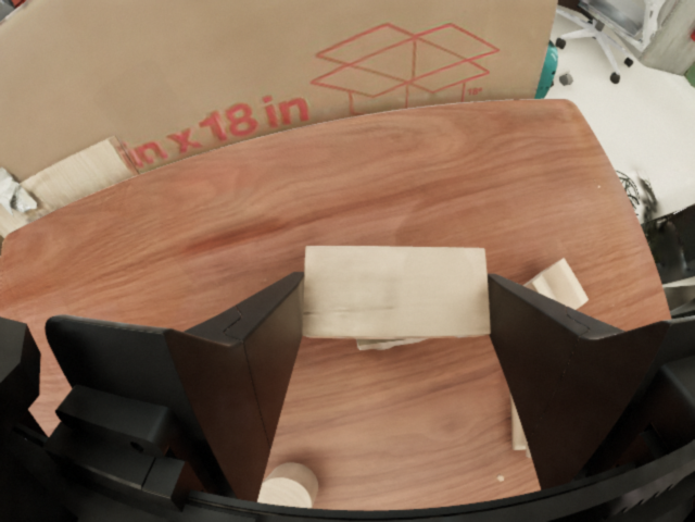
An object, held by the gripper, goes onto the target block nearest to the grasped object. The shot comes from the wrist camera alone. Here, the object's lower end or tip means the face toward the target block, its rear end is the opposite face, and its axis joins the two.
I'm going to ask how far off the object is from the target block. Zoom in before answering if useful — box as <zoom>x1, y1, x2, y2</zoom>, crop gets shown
<zoom>250, 170, 490, 410</zoom>
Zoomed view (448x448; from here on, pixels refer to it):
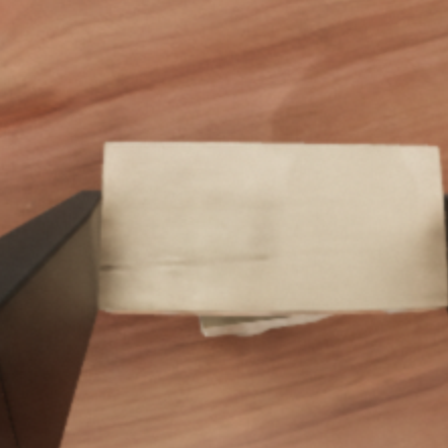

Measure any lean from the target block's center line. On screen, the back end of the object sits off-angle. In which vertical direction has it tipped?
Down

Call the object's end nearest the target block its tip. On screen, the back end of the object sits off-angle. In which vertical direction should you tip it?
Up

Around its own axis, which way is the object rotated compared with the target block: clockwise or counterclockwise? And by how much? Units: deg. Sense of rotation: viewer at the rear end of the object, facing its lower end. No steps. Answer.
8 degrees clockwise

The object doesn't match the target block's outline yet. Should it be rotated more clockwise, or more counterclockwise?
It should be rotated more counterclockwise.
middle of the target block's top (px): (269, 244)
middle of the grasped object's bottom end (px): (270, 238)
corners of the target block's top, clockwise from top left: (181, 180), (330, 161), (358, 307), (201, 332)
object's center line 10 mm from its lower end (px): (276, 230)
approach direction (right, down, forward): [0.03, 0.30, 0.95]
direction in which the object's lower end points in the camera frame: [0.03, 0.26, 0.96]
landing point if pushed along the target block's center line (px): (269, 240)
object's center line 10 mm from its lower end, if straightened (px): (276, 227)
